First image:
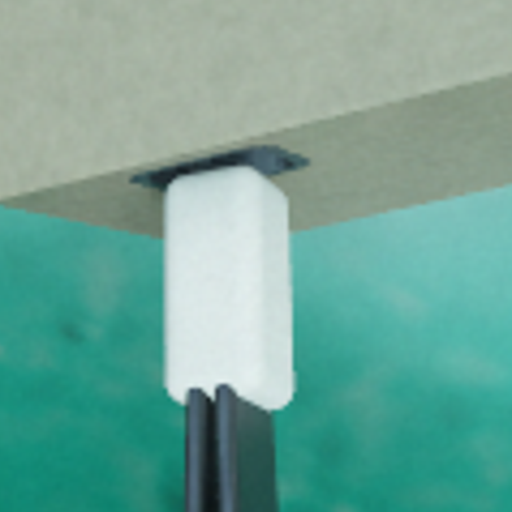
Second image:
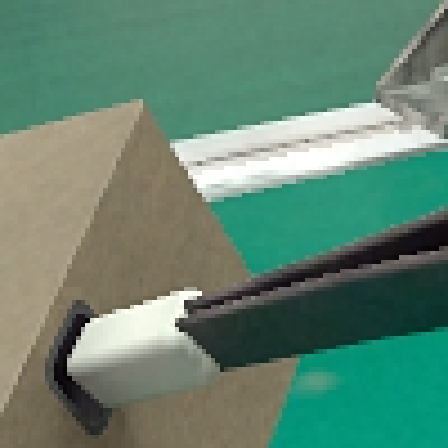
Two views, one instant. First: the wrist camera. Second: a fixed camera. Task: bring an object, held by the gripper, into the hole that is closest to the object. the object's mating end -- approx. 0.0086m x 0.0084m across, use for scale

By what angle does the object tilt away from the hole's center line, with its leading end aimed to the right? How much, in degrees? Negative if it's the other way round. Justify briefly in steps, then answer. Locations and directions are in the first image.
Leading end at (227, 181)
20 mm back along its center line: (230, 419)
If it were straight, that would be at (266, 421)
The difference has a component of 34.3 px to the left
At about 12.68 px/mm, that's 34.3 / 12.68 = 2.7 mm
Its back end leans asin(2.7 / 20) = 8° that way, so its leading end points to the right
Answer: 8
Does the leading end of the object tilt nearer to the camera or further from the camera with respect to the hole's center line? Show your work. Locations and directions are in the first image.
If it were straight, the object would be seen about 79° from end-on
It's seen about 69° from end-on
Its back end leans 79 - 69 = 10° nearer to the camera, so its leading end points further from the camera
Answer: Further
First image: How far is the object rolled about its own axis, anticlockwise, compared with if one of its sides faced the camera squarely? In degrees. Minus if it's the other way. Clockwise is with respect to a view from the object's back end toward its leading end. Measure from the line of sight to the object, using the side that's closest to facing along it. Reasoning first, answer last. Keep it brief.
Across its leading end, its midline runs from (181, 189) to (273, 173)
Square to the camera, that would run from (176, 182) to (277, 180)
So it's rolled about 24° anticlockwise
Answer: 24
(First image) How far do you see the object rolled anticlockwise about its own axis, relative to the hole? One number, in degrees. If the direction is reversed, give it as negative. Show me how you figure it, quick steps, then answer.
Across its leading end, its midline runs from (181, 189) to (273, 173)
Matched to the hole, that would run from (181, 188) to (274, 173)
So it's rolled about 1° anticlockwise
Answer: 1
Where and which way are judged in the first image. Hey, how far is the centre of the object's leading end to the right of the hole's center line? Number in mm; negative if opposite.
0.3
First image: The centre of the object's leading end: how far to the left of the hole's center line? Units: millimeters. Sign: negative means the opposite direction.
-0.3
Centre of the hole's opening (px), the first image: (221, 171)
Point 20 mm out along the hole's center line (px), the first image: (260, 410)
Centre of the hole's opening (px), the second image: (87, 368)
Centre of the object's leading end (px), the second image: (94, 366)
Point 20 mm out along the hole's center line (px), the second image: (231, 351)
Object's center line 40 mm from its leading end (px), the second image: (365, 292)
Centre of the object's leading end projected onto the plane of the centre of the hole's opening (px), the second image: (88, 366)
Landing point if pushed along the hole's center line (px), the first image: (225, 170)
